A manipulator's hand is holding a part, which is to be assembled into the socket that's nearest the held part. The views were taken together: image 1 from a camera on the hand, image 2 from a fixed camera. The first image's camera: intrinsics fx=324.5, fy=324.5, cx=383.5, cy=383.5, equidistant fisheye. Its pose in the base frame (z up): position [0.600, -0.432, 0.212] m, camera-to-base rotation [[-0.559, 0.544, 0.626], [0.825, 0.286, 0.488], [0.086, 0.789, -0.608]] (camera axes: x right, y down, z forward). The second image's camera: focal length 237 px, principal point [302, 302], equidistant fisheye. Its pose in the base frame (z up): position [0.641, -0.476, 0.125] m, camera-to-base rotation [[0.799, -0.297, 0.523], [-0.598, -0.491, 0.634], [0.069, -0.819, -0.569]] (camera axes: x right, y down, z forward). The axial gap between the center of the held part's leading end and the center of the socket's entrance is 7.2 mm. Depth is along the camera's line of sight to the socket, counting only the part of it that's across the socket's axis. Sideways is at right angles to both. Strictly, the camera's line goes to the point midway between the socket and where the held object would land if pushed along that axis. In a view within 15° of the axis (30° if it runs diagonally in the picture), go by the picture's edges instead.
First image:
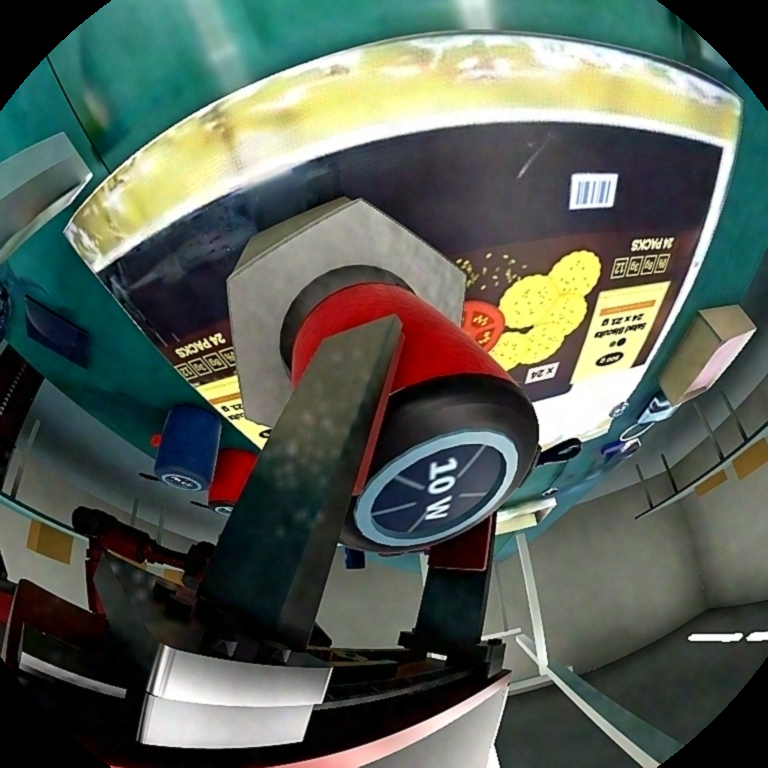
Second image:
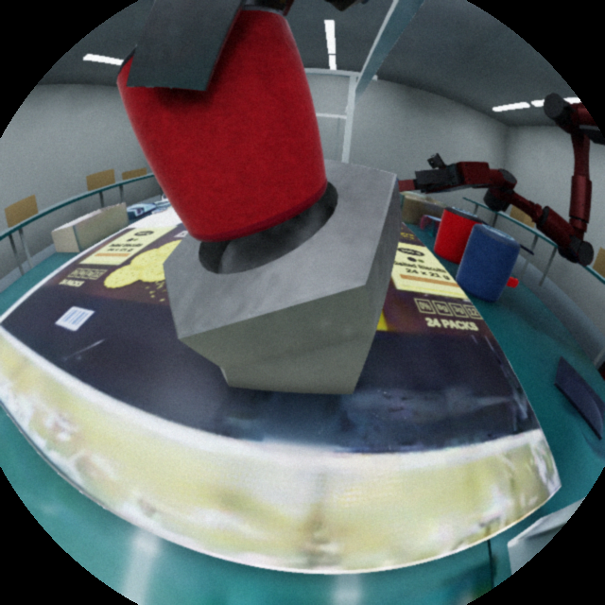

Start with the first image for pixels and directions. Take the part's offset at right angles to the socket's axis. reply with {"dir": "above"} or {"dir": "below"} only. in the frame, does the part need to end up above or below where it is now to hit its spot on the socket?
{"dir": "above"}
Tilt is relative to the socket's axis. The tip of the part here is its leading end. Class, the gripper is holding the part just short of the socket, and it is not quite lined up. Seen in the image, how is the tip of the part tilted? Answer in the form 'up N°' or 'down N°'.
up 7°
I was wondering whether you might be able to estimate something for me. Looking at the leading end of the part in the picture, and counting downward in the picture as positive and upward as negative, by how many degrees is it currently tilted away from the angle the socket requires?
-7°
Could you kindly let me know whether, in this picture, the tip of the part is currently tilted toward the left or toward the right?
The tip is tilted toward the right.
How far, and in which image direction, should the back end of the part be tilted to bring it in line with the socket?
4° to the right
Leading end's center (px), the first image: [368, 354]
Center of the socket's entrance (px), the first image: [358, 342]
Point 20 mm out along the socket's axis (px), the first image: [370, 355]
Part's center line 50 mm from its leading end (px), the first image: [400, 416]
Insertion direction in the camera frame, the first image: [-0.35, -0.42, 0.84]
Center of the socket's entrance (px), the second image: [261, 215]
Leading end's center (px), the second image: [255, 200]
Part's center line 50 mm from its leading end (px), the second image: [222, 109]
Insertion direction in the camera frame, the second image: [0.34, 0.57, 0.75]
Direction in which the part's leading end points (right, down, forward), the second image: [0.22, 0.65, 0.73]
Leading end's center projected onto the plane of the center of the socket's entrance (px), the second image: [261, 211]
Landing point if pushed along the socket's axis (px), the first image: [363, 349]
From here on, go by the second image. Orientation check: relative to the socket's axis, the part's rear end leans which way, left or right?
Right
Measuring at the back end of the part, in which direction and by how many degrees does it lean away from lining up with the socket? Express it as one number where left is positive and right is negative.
-8°
